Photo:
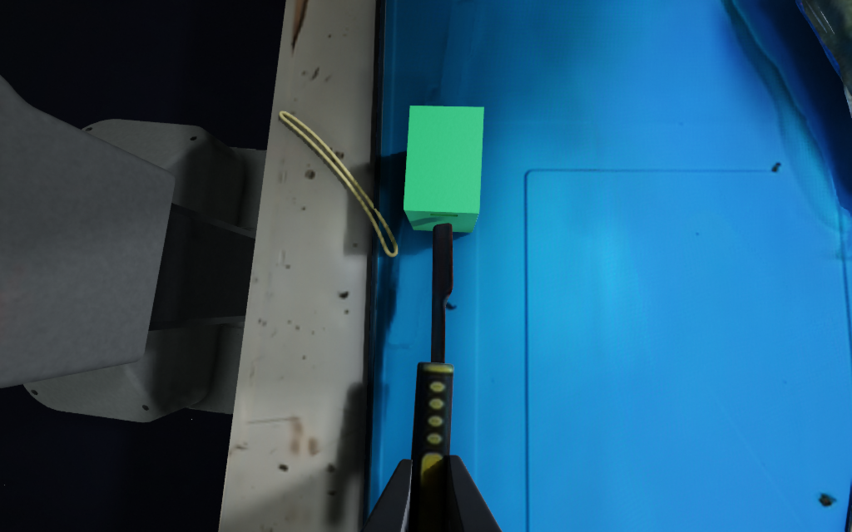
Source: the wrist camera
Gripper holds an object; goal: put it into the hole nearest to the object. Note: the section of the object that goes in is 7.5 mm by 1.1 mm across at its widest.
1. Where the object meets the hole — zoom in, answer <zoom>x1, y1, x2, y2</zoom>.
<zoom>370, 180, 490, 300</zoom>
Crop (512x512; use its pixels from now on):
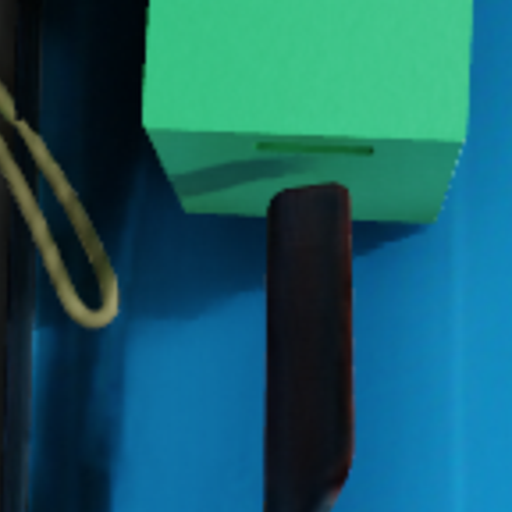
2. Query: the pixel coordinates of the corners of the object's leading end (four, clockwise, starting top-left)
(273, 178), (351, 182), (351, 186), (272, 182)
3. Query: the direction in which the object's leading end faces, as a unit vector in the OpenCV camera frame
[0.06, -0.97, 0.22]
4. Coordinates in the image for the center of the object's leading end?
(312, 182)
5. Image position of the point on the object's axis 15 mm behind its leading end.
(302, 373)
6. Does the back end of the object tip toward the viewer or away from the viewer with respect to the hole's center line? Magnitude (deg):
Toward, 7 deg
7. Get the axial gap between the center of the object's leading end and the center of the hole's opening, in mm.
2 mm
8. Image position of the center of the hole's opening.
(313, 148)
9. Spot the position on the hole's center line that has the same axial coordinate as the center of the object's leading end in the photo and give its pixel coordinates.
(311, 178)
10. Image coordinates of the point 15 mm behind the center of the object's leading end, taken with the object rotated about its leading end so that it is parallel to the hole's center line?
(302, 377)
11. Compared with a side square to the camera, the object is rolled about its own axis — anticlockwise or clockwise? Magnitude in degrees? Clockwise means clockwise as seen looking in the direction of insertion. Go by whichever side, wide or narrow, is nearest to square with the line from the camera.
Clockwise, 1 deg
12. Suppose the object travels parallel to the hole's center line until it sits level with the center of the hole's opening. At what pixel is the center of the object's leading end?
(313, 153)
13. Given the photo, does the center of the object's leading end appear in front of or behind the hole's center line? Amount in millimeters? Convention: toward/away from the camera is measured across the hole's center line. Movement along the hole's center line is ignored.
Behind, 2 mm
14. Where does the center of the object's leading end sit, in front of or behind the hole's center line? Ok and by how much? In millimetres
Behind, 2 mm
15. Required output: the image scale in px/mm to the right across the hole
13.2
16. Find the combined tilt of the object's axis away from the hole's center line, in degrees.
7 deg
